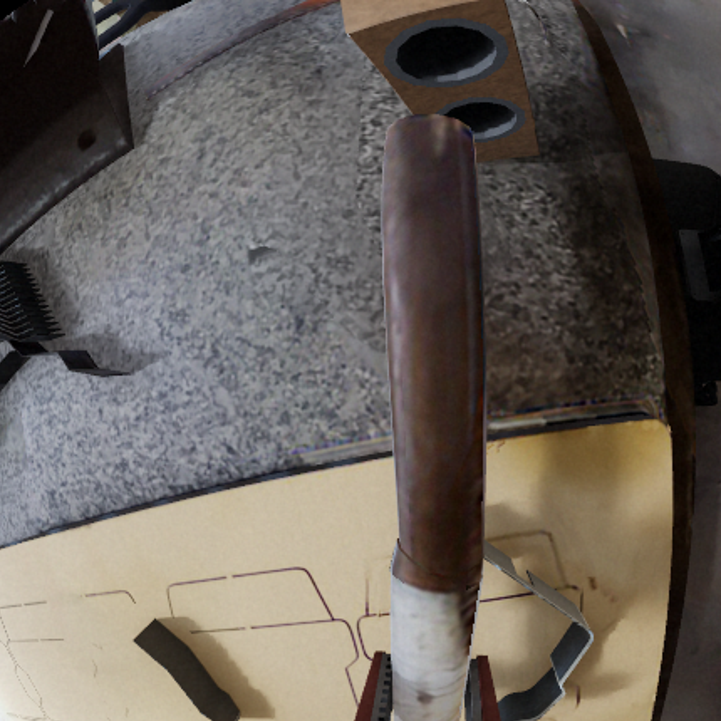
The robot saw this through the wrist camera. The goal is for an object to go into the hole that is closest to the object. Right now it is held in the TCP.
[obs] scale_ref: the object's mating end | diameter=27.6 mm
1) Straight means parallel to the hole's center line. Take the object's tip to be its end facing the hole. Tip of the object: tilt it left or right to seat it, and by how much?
Left by 6°

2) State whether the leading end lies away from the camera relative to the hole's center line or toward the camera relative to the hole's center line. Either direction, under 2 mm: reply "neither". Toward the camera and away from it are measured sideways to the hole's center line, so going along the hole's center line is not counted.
Away

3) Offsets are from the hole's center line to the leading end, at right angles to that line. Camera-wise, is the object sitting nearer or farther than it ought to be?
farther

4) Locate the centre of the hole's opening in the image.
(446, 55)

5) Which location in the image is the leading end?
(429, 134)

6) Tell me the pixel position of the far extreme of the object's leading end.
(434, 153)

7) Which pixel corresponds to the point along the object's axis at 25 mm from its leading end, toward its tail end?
(431, 203)

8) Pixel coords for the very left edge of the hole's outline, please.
(396, 62)

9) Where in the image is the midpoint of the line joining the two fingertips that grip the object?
(430, 674)

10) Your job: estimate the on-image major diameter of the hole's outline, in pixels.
101

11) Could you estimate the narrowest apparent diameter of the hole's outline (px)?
54

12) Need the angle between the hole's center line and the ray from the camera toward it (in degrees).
49

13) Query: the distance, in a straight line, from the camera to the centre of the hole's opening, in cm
15.6 cm

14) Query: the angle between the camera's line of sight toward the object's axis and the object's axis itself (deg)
58

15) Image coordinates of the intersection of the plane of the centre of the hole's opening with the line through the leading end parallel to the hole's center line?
(417, 75)

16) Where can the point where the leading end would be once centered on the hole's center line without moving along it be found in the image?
(460, 115)
